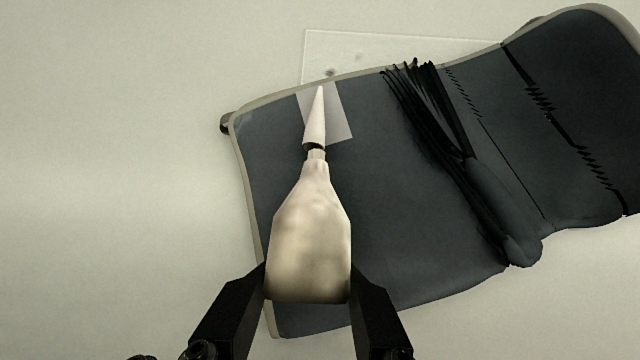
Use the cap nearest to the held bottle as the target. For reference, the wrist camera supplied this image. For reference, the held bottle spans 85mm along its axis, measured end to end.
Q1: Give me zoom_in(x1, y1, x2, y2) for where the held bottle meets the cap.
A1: zoom_in(270, 120, 370, 220)
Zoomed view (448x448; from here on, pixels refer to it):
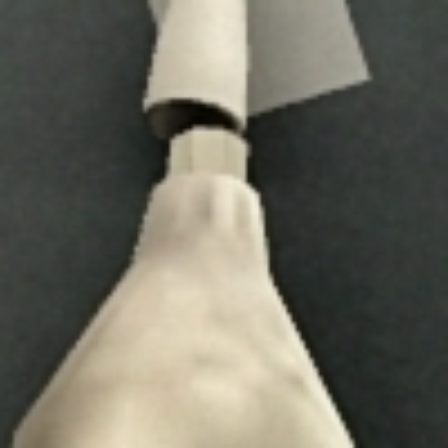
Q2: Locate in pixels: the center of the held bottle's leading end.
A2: (209, 150)
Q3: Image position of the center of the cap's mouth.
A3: (192, 123)
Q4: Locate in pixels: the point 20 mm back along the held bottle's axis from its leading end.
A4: (200, 271)
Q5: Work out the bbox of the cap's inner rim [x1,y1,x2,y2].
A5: [149, 102, 236, 143]
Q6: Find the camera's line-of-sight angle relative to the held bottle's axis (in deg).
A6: 56.4
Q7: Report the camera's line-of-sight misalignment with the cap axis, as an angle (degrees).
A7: 63.2
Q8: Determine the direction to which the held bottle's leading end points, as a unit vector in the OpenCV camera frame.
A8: [0.05, -0.89, 0.45]
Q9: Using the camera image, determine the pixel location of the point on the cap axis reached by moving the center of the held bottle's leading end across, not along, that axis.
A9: (188, 156)
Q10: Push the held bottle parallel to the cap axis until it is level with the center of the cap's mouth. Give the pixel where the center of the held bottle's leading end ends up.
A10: (213, 117)
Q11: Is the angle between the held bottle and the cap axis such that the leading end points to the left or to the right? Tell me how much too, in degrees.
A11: 2.0° left
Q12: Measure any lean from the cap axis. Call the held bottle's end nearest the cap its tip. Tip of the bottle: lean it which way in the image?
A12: Right
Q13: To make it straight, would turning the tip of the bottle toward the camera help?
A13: Yes
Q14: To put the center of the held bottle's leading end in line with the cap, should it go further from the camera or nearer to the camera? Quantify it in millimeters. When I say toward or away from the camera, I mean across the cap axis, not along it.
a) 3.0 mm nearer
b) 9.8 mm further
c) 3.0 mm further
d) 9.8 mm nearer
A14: c
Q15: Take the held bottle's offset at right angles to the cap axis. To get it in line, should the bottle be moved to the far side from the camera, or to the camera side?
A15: To the far side from the camera, 3.0 mm.
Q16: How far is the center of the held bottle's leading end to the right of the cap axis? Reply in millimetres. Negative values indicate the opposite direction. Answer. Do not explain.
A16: 2.9
